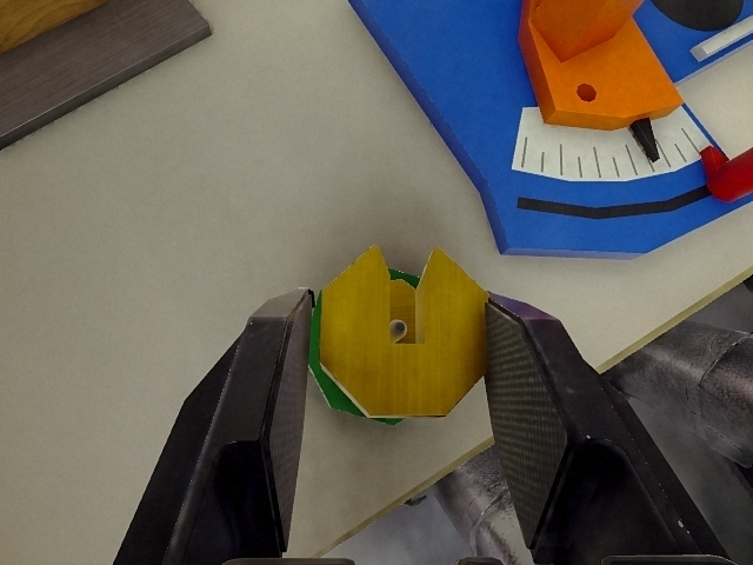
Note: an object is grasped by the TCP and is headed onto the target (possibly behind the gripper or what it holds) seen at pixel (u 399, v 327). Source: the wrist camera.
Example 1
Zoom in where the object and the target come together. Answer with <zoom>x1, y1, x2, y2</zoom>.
<zoom>280, 210, 510, 440</zoom>
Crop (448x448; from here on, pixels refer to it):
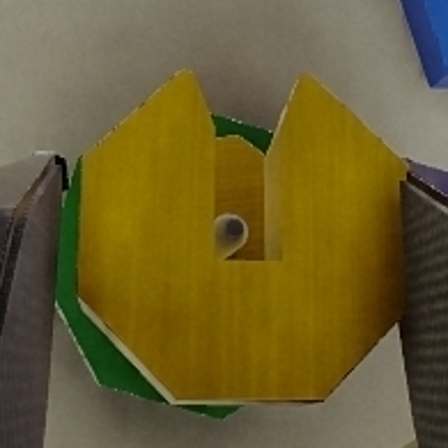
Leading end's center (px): [235, 250]
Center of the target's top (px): [233, 229]
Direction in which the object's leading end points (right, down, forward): [-0.06, 0.31, 0.95]
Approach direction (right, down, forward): [-0.13, 0.24, 0.96]
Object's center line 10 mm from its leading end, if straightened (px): [252, 238]
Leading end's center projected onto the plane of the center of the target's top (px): [208, 269]

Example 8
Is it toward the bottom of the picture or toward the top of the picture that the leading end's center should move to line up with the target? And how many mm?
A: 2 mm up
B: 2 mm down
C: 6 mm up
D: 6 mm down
C

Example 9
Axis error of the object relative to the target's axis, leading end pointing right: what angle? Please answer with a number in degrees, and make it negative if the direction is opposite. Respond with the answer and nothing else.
4

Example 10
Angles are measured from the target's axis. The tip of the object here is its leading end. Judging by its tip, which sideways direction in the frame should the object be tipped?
Left

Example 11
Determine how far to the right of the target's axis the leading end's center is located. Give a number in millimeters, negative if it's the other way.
-4
